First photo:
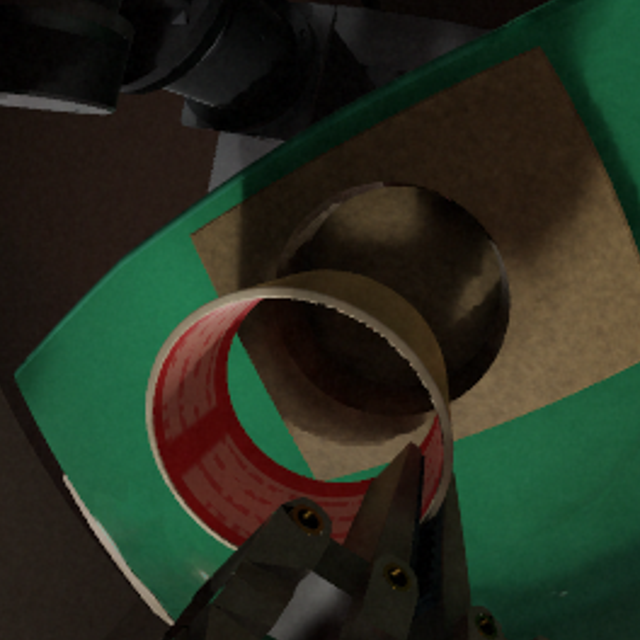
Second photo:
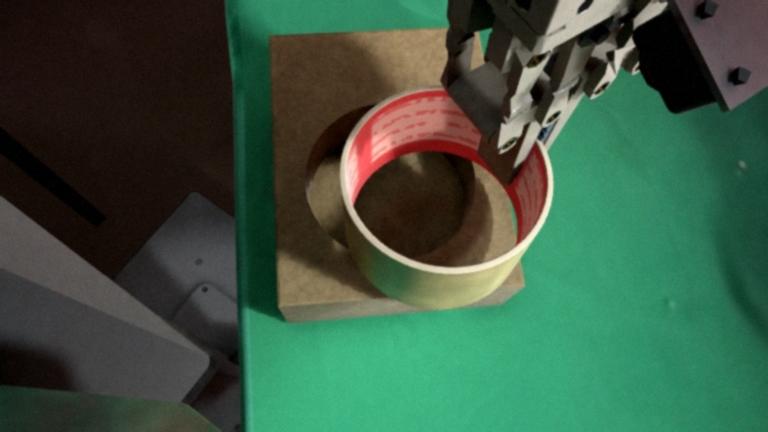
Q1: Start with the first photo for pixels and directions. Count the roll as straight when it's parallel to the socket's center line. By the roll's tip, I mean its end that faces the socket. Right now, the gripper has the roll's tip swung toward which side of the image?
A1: Left
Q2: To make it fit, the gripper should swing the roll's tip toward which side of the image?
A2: Right
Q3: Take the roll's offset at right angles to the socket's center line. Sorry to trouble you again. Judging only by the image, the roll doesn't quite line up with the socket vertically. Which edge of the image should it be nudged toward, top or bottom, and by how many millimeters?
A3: Top, 28 mm
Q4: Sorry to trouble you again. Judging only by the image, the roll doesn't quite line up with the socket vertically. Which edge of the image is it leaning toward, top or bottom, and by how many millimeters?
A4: Bottom, 28 mm
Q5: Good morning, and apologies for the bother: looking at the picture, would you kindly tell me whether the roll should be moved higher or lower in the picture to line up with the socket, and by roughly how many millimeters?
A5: Higher, by 28 mm
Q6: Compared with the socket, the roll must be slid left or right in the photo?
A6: Right
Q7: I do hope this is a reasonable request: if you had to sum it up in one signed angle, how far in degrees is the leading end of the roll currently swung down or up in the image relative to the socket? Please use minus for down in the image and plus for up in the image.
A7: -3.6°
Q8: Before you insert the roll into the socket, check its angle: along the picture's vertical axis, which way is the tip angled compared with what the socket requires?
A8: Down
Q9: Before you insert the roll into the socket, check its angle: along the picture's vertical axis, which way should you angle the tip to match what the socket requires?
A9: Up
